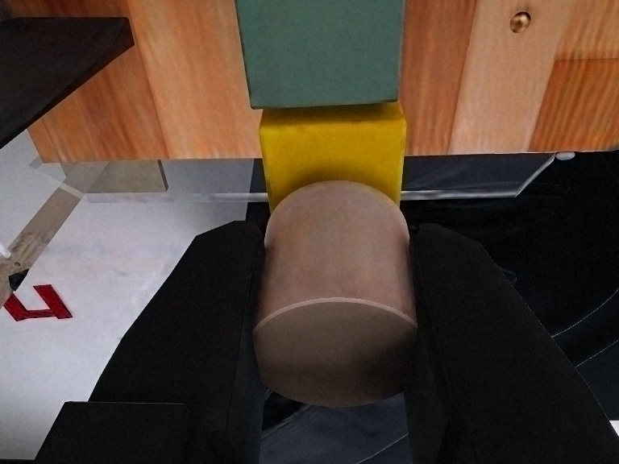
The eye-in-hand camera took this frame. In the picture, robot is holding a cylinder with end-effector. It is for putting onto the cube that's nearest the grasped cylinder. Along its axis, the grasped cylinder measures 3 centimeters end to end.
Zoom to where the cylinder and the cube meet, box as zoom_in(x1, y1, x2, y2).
zoom_in(150, 50, 490, 390)
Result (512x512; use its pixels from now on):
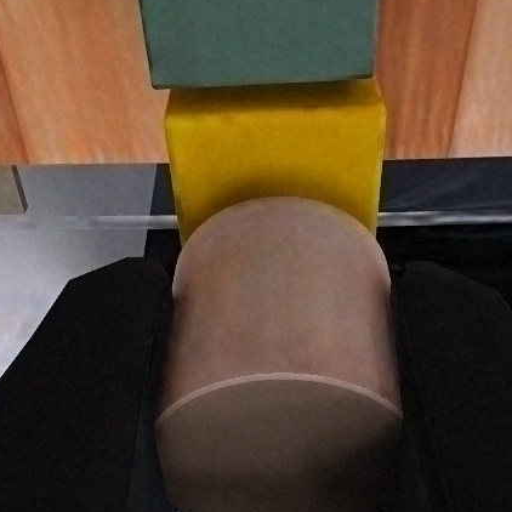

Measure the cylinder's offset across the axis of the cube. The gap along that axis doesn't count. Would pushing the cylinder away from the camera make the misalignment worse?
Yes

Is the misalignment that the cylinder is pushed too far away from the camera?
Yes

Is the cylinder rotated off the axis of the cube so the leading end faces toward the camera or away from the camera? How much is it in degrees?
0°

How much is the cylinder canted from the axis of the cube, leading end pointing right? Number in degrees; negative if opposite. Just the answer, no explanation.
+1

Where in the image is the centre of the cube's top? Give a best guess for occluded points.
[276, 203]

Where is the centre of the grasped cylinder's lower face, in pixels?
[280, 281]

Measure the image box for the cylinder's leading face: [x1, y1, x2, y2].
[175, 193, 387, 354]

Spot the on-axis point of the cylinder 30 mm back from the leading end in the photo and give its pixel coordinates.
[281, 469]

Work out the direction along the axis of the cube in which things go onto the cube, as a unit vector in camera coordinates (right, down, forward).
[0.02, -0.64, 0.77]

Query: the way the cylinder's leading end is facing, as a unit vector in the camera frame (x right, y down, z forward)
[0.04, -0.64, 0.77]

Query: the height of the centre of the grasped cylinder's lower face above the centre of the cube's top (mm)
10 mm

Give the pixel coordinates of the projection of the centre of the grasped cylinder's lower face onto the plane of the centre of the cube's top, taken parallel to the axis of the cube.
[279, 240]
